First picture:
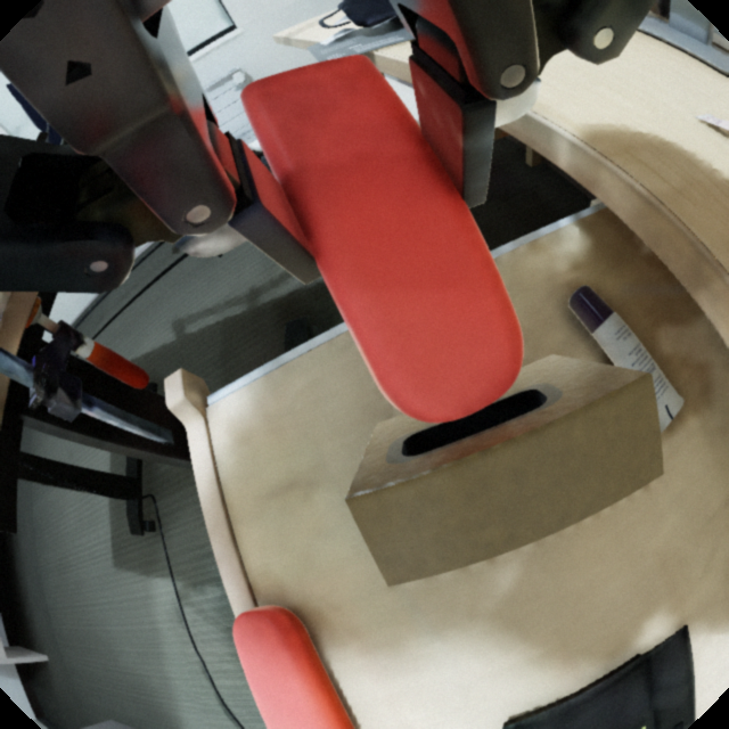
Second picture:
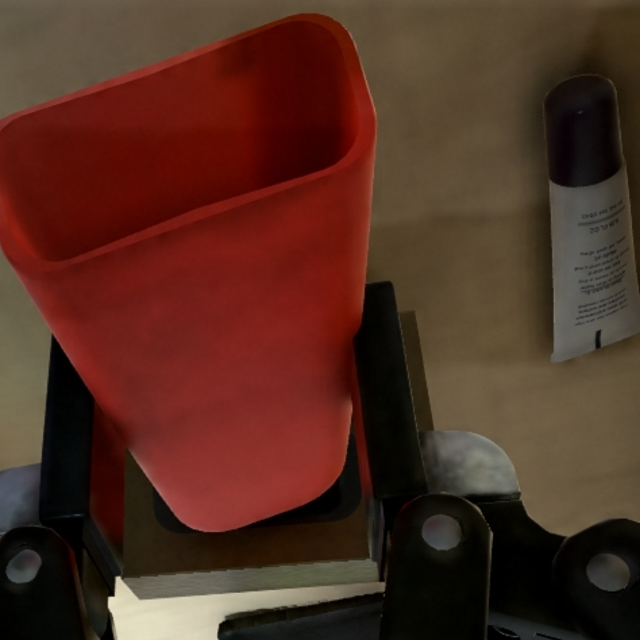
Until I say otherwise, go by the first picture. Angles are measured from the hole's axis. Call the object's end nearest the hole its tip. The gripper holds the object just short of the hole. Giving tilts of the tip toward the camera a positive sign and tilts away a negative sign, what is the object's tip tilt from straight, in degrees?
+2.8°
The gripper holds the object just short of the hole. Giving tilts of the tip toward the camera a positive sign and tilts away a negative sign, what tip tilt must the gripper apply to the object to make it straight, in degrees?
-2.8°
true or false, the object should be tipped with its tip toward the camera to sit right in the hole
false
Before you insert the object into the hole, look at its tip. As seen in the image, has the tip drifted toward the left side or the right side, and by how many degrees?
The right side, 2.8 degrees
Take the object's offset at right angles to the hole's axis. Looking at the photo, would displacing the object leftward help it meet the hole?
Yes
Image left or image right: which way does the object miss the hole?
Image right
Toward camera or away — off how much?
3.5 mm toward the camera.
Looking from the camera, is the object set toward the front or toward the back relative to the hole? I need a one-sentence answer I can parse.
It is set toward the front.
